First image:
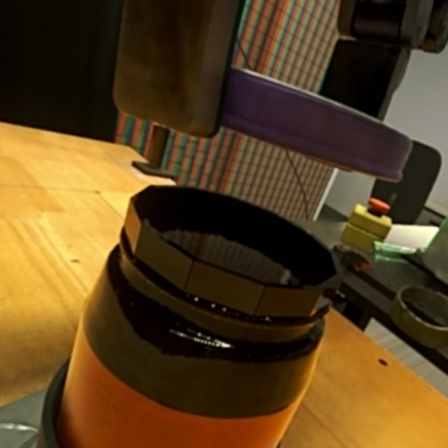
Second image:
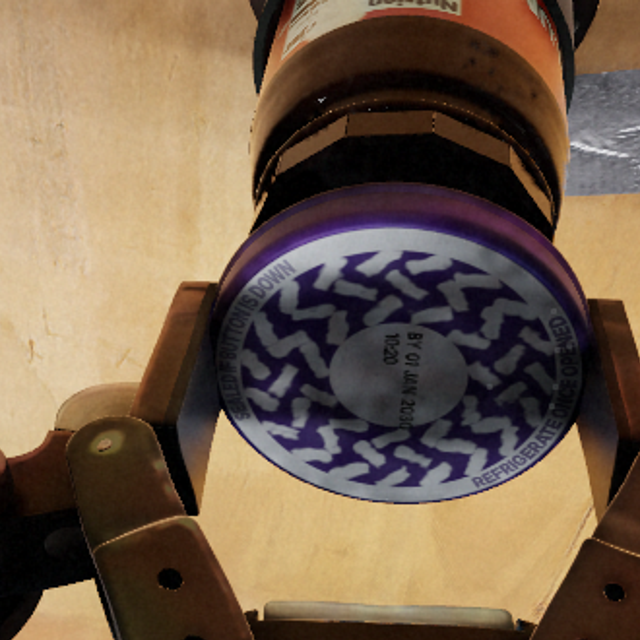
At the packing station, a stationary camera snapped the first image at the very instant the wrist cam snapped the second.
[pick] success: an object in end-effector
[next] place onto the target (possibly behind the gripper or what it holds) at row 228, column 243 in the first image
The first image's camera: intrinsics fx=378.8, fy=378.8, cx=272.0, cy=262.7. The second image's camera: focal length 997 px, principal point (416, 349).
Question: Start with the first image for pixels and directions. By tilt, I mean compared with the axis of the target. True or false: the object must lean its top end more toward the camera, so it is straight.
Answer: True
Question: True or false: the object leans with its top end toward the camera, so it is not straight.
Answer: False
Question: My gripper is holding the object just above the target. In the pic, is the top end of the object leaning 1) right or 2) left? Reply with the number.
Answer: 2
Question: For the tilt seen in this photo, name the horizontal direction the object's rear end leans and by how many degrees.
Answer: Left, 3°
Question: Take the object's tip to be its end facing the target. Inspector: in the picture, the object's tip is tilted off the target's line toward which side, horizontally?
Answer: Right
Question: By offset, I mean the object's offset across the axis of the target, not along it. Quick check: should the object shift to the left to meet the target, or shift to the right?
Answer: It should shift to the right.
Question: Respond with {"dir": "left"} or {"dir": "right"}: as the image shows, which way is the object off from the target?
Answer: {"dir": "left"}
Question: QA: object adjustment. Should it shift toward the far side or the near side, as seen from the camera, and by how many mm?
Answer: Near side, 2.2 mm
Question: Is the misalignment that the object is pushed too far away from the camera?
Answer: Yes
